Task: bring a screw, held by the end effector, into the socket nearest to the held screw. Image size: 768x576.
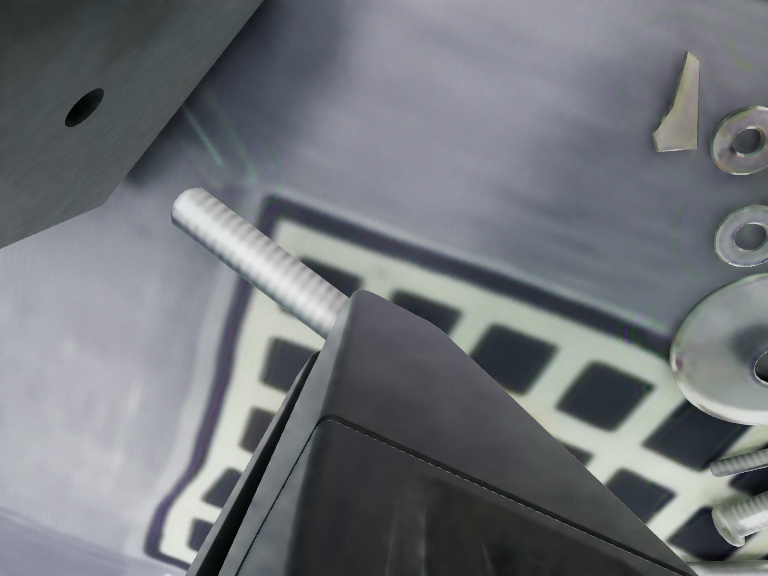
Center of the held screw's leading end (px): [182, 202]
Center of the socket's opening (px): [84, 107]
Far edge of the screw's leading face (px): [190, 208]
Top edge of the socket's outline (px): [103, 89]
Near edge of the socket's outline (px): [77, 101]
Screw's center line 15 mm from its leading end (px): [284, 279]
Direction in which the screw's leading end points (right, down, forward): [-0.80, -0.60, 0.06]
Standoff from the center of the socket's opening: 15.9 mm
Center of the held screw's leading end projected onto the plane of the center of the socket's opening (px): [70, 104]
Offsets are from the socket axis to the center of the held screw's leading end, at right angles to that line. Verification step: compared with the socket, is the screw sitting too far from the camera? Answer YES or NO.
NO
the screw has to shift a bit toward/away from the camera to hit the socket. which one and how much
away, 3.9 mm
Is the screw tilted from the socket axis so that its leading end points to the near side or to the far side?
Far side
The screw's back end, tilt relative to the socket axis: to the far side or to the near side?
Near side
